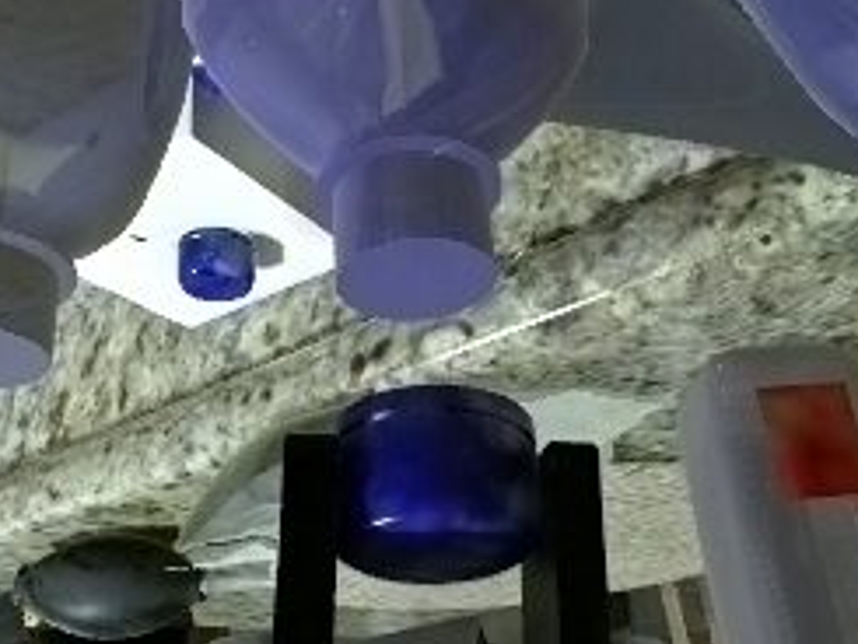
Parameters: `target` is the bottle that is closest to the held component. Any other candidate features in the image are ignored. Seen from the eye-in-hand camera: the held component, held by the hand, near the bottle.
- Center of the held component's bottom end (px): (433, 434)
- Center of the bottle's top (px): (416, 283)
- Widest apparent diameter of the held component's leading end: 204 px
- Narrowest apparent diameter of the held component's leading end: 93 px
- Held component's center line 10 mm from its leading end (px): (434, 496)
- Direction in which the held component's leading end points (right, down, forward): [-0.03, -0.85, 0.52]
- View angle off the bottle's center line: 60°
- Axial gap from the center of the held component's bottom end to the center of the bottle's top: 25.1 mm
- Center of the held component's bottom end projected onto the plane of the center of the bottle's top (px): (419, 290)
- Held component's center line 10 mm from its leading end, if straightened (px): (439, 498)
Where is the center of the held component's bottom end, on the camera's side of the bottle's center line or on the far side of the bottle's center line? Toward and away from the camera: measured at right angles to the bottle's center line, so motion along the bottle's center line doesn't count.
Far side
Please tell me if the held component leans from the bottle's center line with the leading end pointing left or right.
Right
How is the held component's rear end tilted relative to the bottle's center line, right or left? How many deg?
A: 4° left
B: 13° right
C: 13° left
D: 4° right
A
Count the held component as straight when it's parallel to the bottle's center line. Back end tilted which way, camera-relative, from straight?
Toward the camera.
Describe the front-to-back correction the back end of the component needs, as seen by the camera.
Leaning away from the camera
